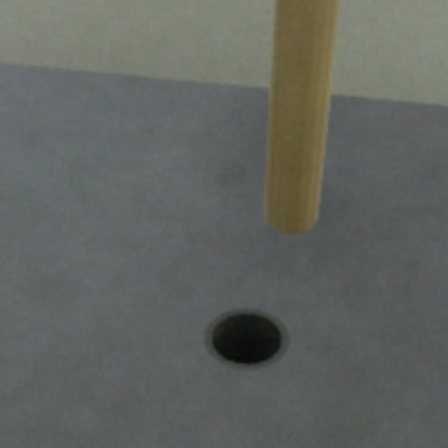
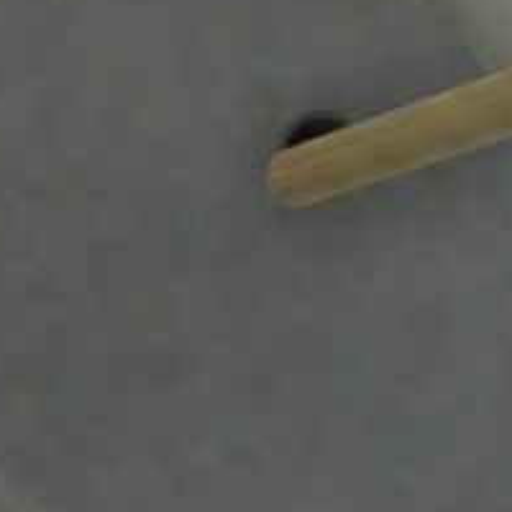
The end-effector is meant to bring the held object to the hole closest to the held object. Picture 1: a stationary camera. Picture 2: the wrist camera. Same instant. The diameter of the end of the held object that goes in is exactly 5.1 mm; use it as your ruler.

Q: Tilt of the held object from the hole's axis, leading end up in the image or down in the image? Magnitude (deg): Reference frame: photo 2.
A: down, 9°
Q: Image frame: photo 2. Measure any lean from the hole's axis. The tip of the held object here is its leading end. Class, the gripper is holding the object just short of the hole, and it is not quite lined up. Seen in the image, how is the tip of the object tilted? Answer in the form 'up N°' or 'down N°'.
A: down 9°
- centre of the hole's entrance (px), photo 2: (320,154)
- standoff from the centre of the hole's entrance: 9.6 mm
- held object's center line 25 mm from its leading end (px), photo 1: (304,33)
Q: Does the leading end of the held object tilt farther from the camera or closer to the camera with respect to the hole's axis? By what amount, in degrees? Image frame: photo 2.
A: closer, 8°
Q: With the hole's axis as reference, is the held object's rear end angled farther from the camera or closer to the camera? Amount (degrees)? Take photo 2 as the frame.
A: farther, 8°
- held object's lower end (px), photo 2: (288,179)
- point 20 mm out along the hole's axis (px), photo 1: (251,175)
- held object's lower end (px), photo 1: (290,216)
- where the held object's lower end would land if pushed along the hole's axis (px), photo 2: (242,182)
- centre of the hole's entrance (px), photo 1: (246,338)
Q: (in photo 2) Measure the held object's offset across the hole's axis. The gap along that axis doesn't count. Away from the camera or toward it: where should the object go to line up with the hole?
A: Away from it
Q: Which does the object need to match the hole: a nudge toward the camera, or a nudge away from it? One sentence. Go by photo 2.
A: It needs a nudge away from the camera.
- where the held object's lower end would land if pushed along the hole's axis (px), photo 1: (286,291)
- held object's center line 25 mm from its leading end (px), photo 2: (457,121)
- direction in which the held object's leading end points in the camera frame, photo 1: [-0.06, 0.47, 0.88]
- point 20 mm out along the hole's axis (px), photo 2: (421,146)
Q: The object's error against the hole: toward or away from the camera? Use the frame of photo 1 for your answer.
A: Away
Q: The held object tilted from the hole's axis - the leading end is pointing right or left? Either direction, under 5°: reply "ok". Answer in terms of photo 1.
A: ok
